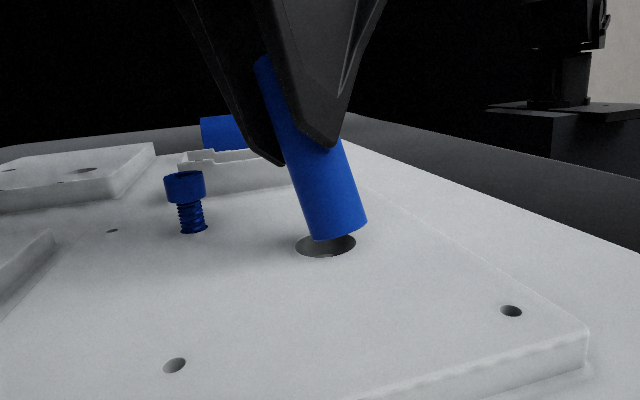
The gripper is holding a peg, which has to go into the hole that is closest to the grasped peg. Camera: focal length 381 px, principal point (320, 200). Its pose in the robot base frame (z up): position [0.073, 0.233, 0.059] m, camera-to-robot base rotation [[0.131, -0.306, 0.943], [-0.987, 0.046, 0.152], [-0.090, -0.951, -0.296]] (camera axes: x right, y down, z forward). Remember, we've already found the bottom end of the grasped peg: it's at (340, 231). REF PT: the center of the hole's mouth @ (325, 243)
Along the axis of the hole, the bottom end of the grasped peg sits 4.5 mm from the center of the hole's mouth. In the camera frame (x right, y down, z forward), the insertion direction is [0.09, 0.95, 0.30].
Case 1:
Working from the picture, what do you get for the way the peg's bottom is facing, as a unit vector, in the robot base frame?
[-0.17, -0.26, -0.95]

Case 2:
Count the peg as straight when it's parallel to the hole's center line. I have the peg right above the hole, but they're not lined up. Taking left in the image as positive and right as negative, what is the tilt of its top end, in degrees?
14°

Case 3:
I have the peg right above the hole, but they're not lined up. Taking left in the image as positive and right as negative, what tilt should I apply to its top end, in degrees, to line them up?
-14°

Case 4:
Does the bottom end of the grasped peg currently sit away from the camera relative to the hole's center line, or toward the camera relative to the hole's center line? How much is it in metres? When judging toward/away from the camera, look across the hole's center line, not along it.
Toward, 0.0028 m

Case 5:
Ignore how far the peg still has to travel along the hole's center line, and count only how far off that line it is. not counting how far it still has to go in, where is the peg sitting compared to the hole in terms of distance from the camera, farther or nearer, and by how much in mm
nearer, 2.8 mm

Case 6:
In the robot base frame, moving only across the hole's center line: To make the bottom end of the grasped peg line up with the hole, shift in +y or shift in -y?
+y

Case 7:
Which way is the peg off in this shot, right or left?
It's off to the right.

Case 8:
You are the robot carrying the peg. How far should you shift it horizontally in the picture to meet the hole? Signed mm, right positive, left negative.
-4.5 mm

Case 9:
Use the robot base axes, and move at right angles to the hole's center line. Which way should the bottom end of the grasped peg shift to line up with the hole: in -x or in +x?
+x

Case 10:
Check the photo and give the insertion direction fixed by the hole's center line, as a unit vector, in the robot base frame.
[0.00, 0.00, -1.00]

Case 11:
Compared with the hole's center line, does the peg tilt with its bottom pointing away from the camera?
No
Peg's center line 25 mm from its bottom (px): (310, 144)
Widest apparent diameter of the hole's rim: 60 px
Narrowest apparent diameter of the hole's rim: 25 px
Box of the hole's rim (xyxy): [295, 231, 355, 256]
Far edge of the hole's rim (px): (324, 232)
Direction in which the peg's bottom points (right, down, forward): [0.32, 0.94, 0.08]
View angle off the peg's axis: 80°
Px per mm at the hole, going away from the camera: 1.4
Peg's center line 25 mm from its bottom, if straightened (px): (333, 140)
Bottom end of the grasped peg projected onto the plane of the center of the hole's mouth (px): (341, 246)
